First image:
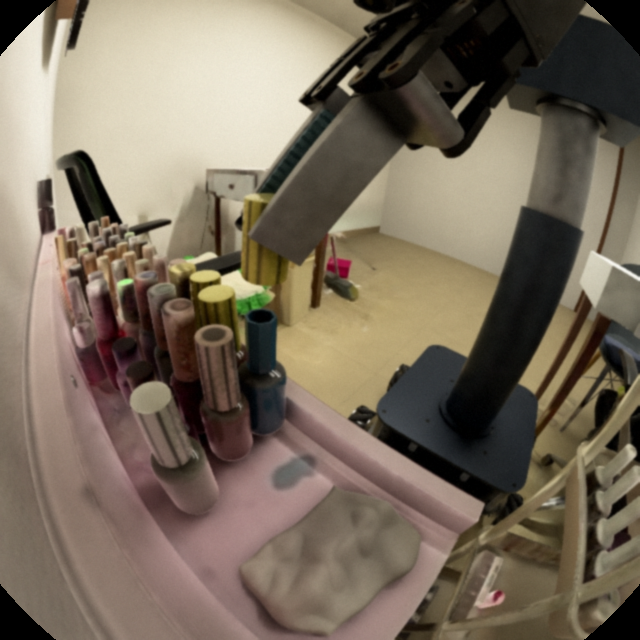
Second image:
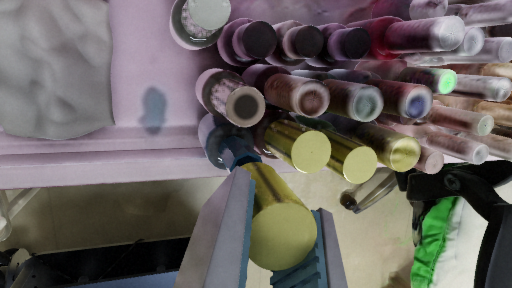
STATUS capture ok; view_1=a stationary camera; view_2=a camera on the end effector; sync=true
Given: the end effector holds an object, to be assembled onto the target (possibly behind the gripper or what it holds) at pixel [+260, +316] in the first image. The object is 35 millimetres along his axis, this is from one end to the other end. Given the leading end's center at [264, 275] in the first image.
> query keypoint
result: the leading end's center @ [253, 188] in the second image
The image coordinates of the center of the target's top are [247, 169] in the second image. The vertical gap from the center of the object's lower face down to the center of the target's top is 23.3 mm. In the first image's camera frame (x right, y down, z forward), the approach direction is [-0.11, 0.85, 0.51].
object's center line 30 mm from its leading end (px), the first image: [269, 209]
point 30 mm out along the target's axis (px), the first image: [261, 258]
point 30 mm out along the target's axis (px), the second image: [268, 197]
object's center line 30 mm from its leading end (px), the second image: [276, 228]
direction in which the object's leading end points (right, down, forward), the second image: [-0.22, -0.24, 0.95]
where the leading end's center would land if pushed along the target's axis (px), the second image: [239, 167]
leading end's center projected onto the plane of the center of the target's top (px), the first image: [263, 319]
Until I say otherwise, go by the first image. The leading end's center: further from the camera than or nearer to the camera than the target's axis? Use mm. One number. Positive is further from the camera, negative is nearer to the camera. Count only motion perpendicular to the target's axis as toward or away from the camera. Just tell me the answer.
-3.4
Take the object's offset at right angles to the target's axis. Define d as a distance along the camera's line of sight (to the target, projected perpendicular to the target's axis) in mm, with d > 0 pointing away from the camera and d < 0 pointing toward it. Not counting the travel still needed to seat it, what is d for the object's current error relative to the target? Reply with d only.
-3.4
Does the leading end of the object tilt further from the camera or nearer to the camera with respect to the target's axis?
further
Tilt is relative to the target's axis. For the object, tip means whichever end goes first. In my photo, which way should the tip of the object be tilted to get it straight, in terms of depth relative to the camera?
Toward the camera
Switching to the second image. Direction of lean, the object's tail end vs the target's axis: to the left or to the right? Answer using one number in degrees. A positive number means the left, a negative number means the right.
3
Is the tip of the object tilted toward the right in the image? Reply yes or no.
yes
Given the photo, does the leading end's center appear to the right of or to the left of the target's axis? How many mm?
left, 3.6 mm
